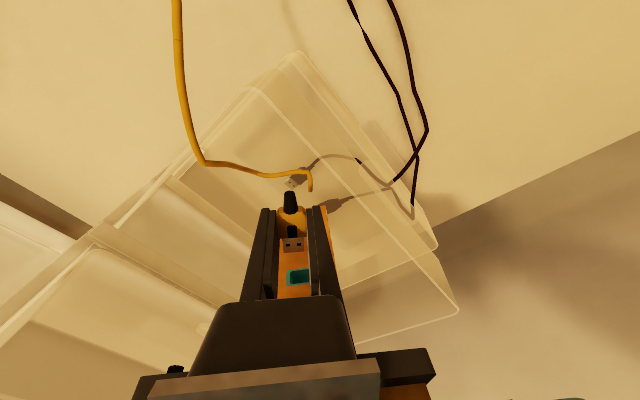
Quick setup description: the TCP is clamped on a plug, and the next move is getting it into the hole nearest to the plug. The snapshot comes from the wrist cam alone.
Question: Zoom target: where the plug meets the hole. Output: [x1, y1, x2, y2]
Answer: [220, 160, 360, 300]
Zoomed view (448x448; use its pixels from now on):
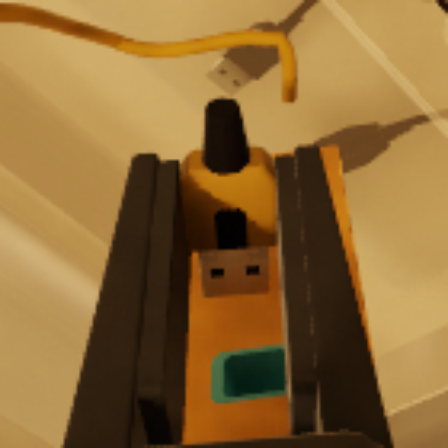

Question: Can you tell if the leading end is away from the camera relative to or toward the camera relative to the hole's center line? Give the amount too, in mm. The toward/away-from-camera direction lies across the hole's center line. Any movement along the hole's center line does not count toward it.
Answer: Away, 7.1 mm

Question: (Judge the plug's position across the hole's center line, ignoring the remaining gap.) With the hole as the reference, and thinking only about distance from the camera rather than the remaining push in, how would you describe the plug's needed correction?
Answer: Closer to the camera

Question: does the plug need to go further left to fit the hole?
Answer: no

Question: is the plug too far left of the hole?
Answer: yes

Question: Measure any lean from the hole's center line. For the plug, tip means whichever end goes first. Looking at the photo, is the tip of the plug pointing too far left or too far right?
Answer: It's pointing too far left.

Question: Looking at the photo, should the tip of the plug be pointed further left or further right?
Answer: It should be pointed further right.

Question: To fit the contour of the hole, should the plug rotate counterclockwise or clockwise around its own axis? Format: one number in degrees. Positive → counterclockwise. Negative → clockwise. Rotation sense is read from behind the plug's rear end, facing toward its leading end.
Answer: -1.5

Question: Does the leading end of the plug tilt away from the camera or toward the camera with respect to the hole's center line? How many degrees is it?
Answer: Away, 1.9°
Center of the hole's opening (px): (271, 370)
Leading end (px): (236, 286)
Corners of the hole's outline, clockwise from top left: (223, 356), (317, 343), (321, 384), (222, 398)
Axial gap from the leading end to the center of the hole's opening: 16.2 mm
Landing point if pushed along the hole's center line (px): (251, 344)
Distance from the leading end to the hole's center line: 7.5 mm
